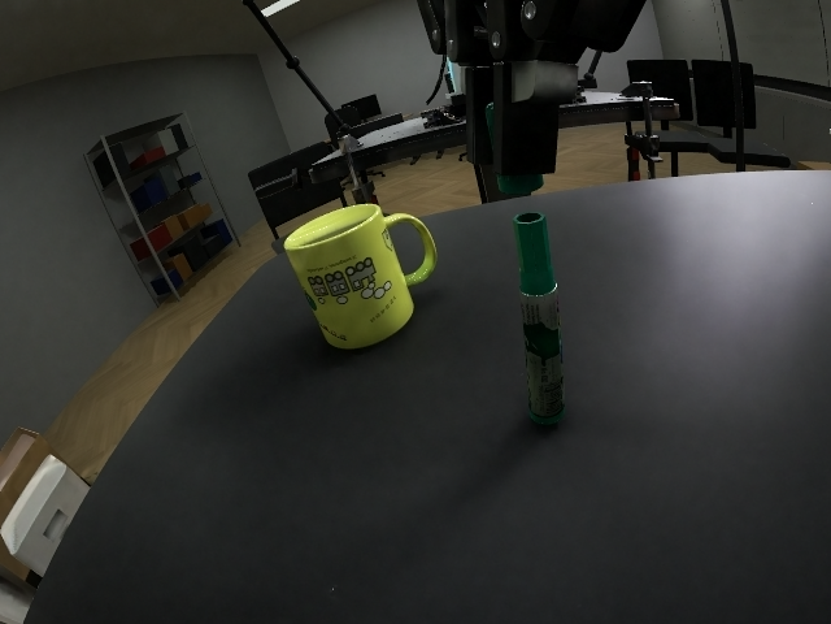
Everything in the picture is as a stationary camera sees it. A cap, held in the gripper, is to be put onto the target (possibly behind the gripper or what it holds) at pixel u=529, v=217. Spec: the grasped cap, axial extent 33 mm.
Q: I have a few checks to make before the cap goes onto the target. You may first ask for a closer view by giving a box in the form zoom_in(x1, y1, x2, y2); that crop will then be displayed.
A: zoom_in(440, 120, 570, 250)
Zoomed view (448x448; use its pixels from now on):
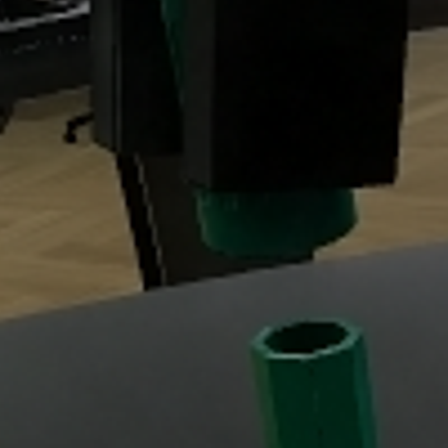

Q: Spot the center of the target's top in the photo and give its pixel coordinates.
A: (306, 337)

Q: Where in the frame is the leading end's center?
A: (279, 228)

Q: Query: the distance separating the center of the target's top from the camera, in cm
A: 14.6 cm

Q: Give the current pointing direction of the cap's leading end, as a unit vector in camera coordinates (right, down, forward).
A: [0.29, 0.75, 0.59]

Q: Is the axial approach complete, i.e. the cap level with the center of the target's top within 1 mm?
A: no

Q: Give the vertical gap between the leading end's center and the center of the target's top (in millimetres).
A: 12.7 mm

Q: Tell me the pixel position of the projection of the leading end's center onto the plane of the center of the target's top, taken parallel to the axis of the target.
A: (296, 334)

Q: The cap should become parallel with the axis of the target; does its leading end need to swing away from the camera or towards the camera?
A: towards

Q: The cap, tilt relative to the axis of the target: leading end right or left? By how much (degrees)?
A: 0°

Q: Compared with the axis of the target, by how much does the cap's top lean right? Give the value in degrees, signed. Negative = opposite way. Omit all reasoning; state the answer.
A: 0
